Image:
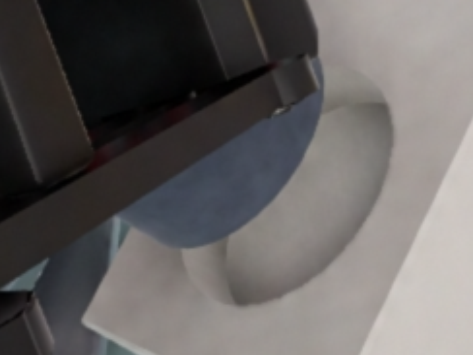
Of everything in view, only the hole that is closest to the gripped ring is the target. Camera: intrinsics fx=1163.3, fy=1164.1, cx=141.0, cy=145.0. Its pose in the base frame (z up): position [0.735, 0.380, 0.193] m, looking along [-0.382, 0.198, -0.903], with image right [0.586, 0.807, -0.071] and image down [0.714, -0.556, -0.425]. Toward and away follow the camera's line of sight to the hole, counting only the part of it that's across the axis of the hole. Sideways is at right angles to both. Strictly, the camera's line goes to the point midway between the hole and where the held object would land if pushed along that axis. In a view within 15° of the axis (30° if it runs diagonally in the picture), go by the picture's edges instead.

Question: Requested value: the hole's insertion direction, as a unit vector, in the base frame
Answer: [0.56, 0.40, -0.73]
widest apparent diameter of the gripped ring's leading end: 253 px
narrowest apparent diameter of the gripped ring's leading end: 148 px
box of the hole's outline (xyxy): [180, 65, 392, 305]
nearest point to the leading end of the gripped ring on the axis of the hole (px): [232, 146]
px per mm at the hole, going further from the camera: 5.2
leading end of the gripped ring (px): [222, 134]
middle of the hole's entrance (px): [279, 181]
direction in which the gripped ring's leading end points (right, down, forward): [0.69, 0.47, 0.54]

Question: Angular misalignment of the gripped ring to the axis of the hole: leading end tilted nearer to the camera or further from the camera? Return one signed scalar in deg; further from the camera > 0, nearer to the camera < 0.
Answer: 1.3

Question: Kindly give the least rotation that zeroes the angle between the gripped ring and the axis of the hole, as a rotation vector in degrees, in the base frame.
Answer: [0, -1, -1]
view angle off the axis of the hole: 51.9°

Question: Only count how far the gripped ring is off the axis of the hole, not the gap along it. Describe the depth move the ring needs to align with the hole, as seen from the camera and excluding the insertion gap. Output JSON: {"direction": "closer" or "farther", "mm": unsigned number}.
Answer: {"direction": "closer", "mm": 3.1}

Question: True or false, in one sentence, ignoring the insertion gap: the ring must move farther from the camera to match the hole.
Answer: False, it must not move farther from the camera.

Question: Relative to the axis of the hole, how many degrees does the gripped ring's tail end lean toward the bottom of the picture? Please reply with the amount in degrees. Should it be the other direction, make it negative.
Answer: 0.3

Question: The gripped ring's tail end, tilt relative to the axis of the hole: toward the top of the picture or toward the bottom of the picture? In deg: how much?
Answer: down, 0.3°
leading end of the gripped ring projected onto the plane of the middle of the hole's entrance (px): [268, 169]
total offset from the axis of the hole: 3.1 mm
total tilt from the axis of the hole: 1.3°
